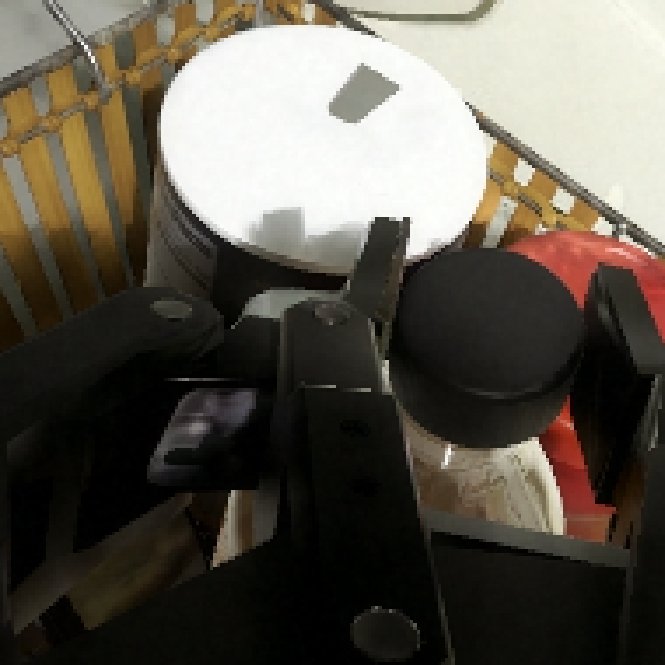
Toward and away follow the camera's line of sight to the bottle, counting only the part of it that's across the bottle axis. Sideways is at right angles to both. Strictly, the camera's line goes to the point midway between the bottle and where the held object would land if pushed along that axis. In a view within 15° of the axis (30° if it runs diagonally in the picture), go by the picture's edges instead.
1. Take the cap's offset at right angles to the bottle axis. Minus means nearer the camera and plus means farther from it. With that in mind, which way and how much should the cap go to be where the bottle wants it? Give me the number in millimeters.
+6.7 mm
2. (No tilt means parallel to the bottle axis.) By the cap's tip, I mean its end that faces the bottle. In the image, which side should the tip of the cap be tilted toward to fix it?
Left
